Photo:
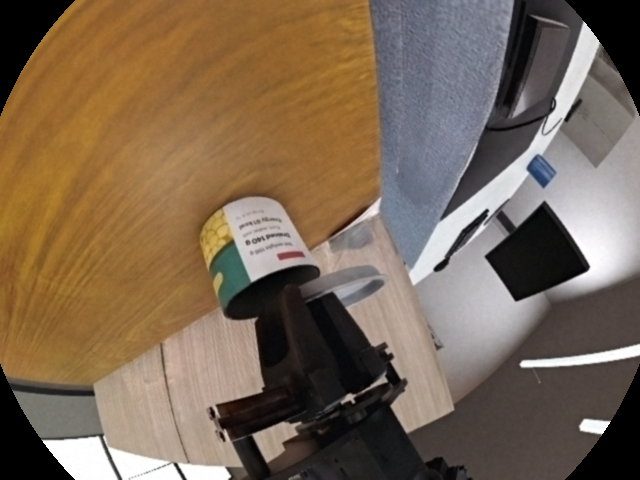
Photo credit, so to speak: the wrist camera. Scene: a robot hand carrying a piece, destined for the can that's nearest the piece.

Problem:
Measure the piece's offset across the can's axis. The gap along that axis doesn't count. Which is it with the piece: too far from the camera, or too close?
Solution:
Too close to the camera, 8.6 mm.
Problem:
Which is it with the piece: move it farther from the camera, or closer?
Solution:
Move it farther from the camera, 8.6 mm.
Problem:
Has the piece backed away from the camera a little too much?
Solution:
No
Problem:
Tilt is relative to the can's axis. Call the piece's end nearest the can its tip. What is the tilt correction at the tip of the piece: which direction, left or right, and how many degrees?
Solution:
Left, 10°
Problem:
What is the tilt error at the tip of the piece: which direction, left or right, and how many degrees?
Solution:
Right, 10°
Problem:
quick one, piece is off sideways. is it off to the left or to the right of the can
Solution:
to the right
